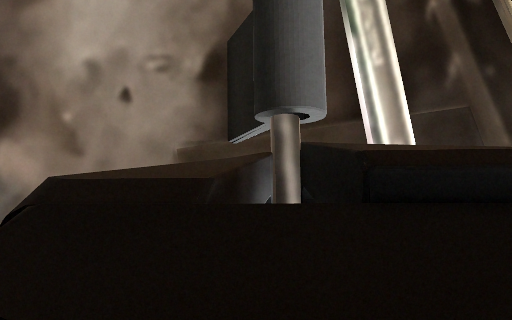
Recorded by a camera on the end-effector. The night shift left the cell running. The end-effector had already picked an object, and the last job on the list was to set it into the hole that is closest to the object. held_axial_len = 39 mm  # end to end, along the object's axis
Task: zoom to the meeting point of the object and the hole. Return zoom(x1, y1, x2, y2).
zoom(210, 50, 360, 200)
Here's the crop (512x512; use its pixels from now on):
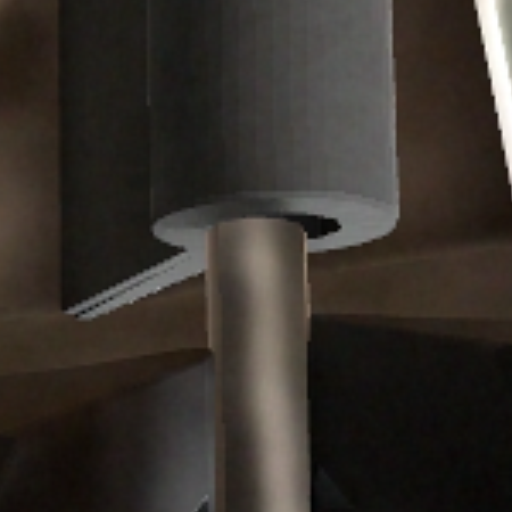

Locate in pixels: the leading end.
[255, 232]

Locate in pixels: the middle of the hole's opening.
[273, 228]

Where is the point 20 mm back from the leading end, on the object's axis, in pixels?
[263, 483]

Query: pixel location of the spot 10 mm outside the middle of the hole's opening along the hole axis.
[276, 344]

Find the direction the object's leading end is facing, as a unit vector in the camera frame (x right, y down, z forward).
[-0.02, -0.98, 0.22]

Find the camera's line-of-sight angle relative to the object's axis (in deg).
72.3 degrees

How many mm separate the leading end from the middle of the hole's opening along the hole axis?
2.3 mm

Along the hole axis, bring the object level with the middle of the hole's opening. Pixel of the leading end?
[254, 204]

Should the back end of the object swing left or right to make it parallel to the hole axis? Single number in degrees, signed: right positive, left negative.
-0.5

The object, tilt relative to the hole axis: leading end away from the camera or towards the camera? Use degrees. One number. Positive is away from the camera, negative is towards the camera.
4.6

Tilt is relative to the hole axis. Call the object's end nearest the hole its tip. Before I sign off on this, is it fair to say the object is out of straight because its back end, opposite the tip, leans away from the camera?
No

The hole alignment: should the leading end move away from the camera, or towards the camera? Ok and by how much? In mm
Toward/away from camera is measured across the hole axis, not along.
Away, 8.6 mm

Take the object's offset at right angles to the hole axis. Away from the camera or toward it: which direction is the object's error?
Toward the camera.
